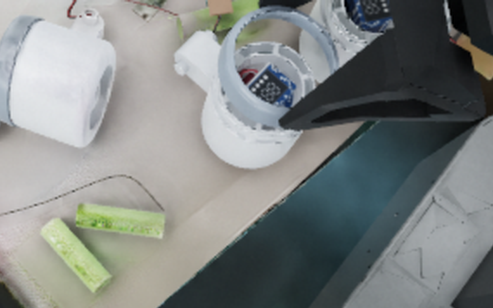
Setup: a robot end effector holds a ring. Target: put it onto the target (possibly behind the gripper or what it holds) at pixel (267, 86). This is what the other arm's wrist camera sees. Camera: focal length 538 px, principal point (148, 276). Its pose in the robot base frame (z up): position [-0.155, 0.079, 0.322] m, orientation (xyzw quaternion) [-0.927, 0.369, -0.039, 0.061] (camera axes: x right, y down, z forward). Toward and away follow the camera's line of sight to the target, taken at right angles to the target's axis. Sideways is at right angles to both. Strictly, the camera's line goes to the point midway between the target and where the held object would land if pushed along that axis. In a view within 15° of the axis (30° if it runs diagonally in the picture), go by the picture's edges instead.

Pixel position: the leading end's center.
(276, 71)
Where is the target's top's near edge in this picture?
(246, 128)
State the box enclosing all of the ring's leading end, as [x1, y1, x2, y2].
[217, 16, 332, 127]
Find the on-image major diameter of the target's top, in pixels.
98 px
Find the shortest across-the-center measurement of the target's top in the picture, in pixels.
91 px
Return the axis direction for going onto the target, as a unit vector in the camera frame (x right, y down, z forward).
[-0.03, 0.14, 0.99]
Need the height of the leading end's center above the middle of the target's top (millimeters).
15.3 mm
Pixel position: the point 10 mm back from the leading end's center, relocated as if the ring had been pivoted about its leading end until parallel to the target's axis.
(281, 60)
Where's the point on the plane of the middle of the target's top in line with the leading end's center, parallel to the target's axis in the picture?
(268, 86)
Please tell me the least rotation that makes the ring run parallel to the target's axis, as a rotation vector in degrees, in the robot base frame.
[-4, -5, 0]
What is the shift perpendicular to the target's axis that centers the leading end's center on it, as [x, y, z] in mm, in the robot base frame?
[-0.4, 0.1, 0.0]
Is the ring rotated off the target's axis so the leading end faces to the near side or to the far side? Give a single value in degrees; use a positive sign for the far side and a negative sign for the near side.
-3
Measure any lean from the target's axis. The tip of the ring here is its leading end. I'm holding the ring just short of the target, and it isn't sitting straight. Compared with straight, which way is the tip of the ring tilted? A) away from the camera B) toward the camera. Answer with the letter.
B
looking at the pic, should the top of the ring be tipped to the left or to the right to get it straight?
left
